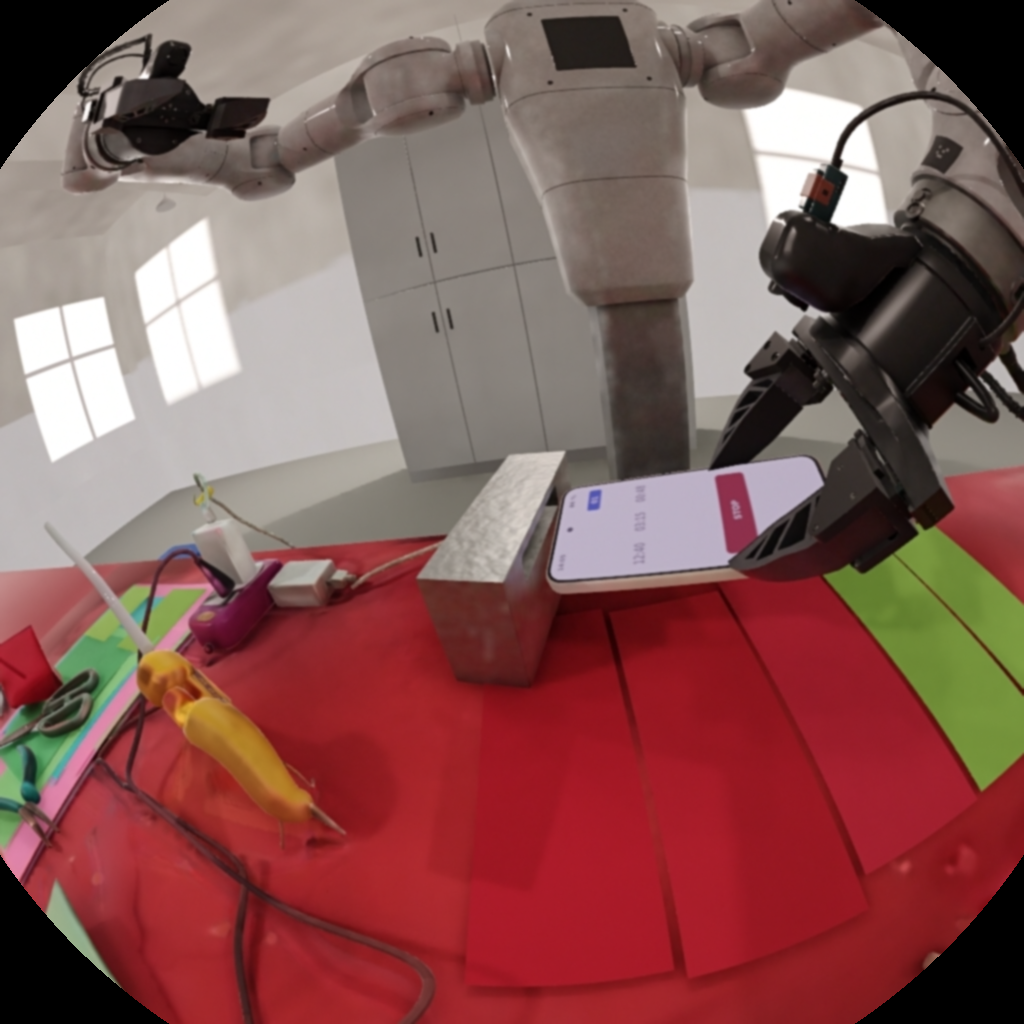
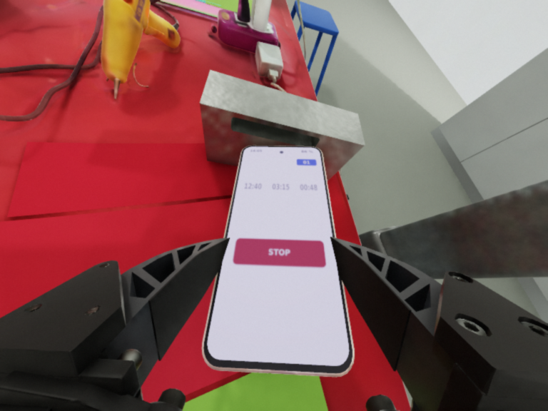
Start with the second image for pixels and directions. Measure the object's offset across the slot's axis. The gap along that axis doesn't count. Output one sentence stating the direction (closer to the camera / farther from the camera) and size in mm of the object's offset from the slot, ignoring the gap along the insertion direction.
The object is 14.9 mm farther from the camera.

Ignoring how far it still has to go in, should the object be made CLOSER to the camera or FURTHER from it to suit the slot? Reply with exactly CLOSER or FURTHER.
CLOSER

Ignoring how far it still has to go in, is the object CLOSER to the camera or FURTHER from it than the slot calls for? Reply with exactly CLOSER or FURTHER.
FURTHER

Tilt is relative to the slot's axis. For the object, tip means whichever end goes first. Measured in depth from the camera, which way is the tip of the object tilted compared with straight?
Away from the camera

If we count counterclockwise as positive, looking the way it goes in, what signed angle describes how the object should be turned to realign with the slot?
-16°

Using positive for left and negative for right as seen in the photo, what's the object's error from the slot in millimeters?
-5.5 mm

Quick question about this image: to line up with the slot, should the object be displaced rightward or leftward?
It should be displaced leftward.
